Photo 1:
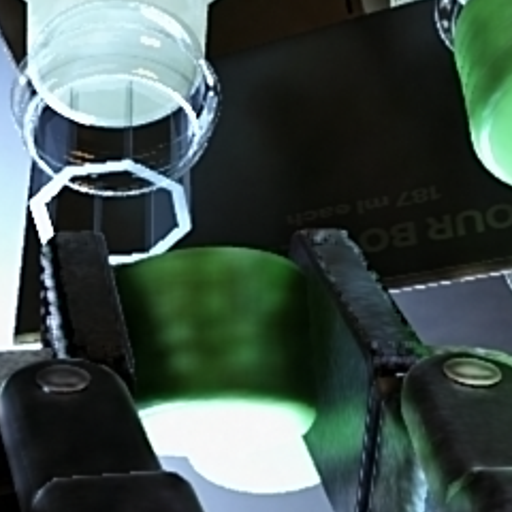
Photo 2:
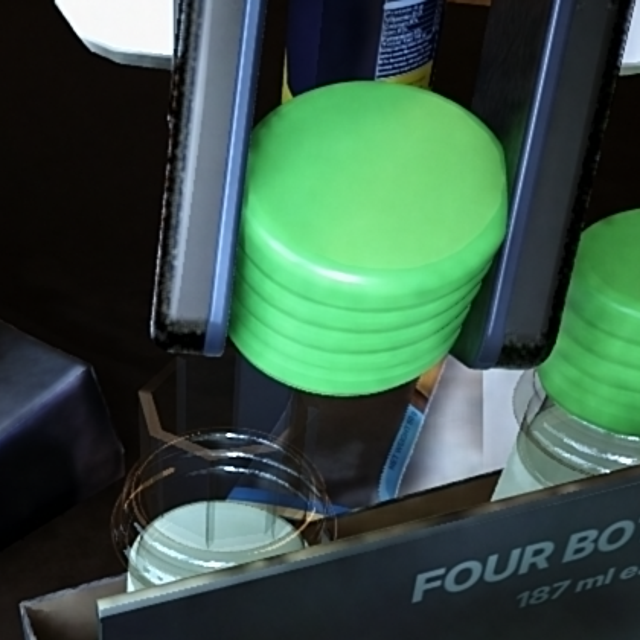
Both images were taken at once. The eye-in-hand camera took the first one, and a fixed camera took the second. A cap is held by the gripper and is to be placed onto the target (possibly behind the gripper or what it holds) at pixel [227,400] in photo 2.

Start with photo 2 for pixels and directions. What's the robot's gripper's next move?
Tilt the cap's tail end 6° left and 16° away from the camera, pivoting on its leading end. Shift the cap 10.6 mm left and 2.6 mm towards the camera. Then slide it straight on.
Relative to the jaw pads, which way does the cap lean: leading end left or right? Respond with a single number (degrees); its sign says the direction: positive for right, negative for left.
0
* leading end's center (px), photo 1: [200, 286]
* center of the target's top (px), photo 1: [111, 215]
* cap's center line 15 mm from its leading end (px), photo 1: [209, 407]
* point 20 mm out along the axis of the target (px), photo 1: [108, 345]
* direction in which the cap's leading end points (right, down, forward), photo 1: [-0.03, -0.93, 0.37]
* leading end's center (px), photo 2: [336, 299]
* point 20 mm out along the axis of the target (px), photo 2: [234, 243]
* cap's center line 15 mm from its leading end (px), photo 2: [368, 194]
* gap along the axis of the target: 12.0 mm
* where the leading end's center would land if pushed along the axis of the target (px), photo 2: [324, 390]
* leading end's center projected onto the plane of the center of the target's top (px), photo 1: [198, 210]
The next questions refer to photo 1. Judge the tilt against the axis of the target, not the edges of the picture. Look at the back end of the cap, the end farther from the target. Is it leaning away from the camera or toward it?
Away
